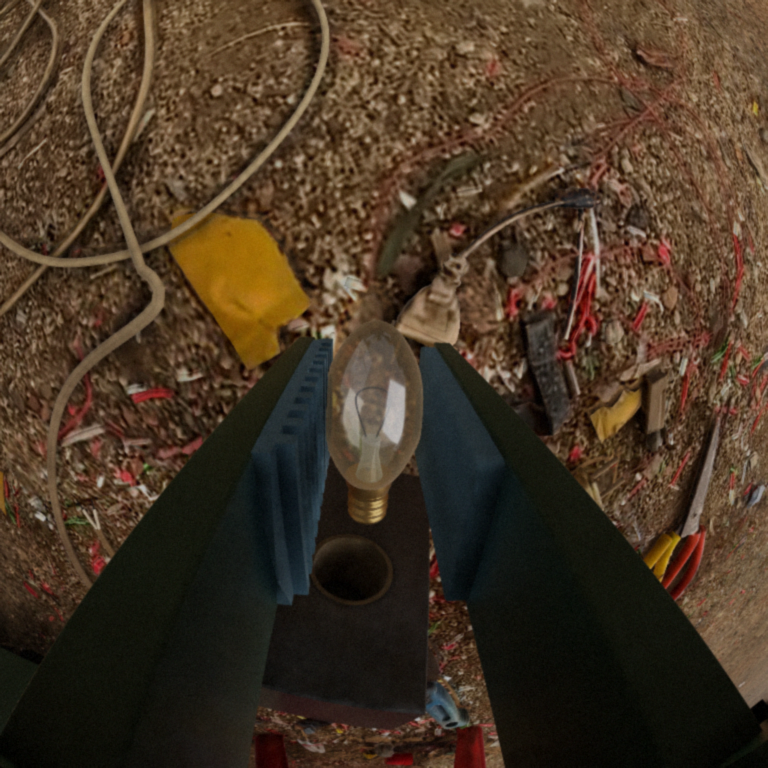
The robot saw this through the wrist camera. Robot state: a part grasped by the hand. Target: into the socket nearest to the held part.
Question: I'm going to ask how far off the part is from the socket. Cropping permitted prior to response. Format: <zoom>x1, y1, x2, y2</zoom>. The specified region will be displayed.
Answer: <zoom>170, 320, 610, 760</zoom>
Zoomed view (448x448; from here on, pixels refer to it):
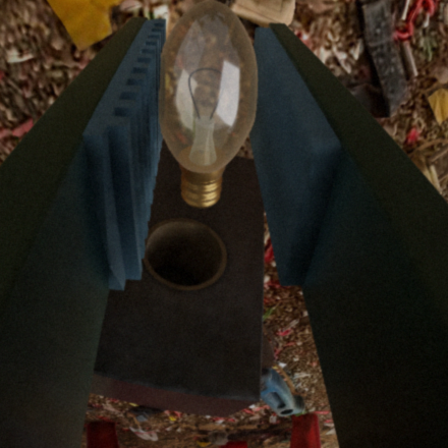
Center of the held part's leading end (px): (200, 202)
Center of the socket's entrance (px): (184, 252)
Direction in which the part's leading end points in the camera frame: [-0.07, 0.92, 0.37]
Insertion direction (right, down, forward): [-0.22, 0.84, 0.50]
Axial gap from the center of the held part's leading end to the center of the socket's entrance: 24.0 mm
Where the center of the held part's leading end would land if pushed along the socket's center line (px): (184, 252)
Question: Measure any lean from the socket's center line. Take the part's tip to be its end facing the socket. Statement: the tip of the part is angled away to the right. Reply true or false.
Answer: true
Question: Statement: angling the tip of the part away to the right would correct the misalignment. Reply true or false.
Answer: false
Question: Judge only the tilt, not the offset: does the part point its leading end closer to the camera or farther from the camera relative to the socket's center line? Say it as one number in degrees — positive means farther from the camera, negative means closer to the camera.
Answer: -7
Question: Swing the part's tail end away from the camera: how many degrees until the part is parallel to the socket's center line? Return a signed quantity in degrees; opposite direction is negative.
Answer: -7
